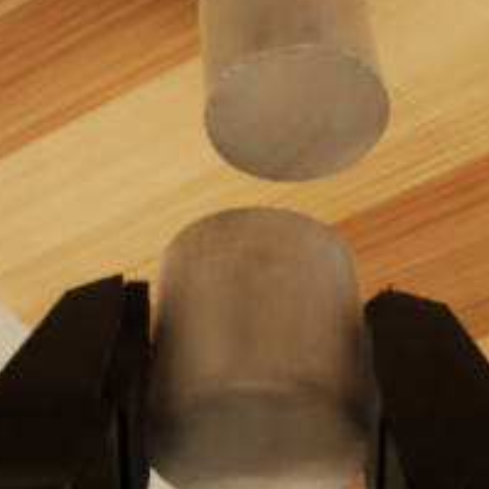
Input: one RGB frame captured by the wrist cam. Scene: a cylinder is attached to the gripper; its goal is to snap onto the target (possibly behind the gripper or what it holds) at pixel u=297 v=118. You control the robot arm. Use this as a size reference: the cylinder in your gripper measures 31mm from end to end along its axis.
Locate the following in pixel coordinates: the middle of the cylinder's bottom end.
x=258, y=272

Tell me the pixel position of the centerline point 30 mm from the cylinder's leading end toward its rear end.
x=255, y=450

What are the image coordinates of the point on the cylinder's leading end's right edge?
x=360, y=268

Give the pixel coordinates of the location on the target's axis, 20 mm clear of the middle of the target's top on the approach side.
x=309, y=213

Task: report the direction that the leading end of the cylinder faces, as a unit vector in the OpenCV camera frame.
[0.06, -0.68, 0.73]

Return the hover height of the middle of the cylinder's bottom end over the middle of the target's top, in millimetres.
24.7 mm

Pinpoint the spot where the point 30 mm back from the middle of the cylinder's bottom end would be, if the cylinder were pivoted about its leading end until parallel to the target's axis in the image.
x=273, y=453

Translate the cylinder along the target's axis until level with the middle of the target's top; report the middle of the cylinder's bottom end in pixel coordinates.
x=248, y=152

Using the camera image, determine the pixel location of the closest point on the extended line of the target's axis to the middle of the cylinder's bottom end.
x=312, y=237

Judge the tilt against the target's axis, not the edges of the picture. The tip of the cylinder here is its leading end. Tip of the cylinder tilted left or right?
Right

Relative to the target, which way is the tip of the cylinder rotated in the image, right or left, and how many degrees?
Right, 4 degrees

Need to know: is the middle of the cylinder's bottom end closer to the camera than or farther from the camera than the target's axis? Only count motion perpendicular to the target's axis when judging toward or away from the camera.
farther

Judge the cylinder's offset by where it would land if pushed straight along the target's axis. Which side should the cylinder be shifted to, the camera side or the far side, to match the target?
The camera side, 6.4 mm.

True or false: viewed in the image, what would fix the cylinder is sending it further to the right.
True

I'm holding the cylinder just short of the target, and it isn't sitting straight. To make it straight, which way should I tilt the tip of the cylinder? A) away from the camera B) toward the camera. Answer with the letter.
B

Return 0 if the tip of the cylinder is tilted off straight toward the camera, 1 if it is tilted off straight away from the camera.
1

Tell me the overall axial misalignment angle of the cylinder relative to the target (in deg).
4°
